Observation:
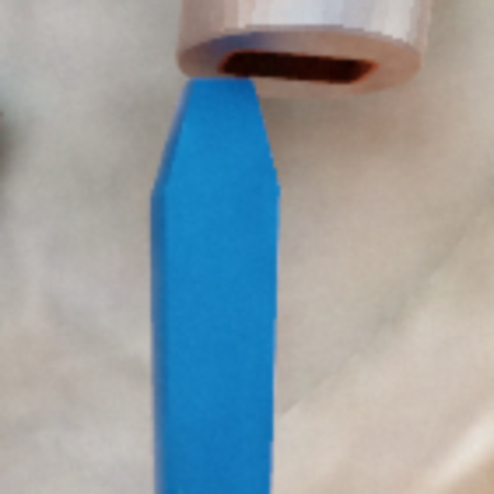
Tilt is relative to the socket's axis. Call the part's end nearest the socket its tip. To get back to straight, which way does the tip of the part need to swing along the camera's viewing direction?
Toward the camera
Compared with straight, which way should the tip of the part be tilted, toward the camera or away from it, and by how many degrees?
Toward the camera, 3°
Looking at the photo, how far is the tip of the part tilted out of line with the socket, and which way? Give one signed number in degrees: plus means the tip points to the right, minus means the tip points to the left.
-7°
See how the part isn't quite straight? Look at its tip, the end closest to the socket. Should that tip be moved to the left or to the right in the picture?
Right
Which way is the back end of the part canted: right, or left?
It's canted right.
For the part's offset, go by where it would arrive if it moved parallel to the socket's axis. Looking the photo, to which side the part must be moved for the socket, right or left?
Right
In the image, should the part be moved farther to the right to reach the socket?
Yes
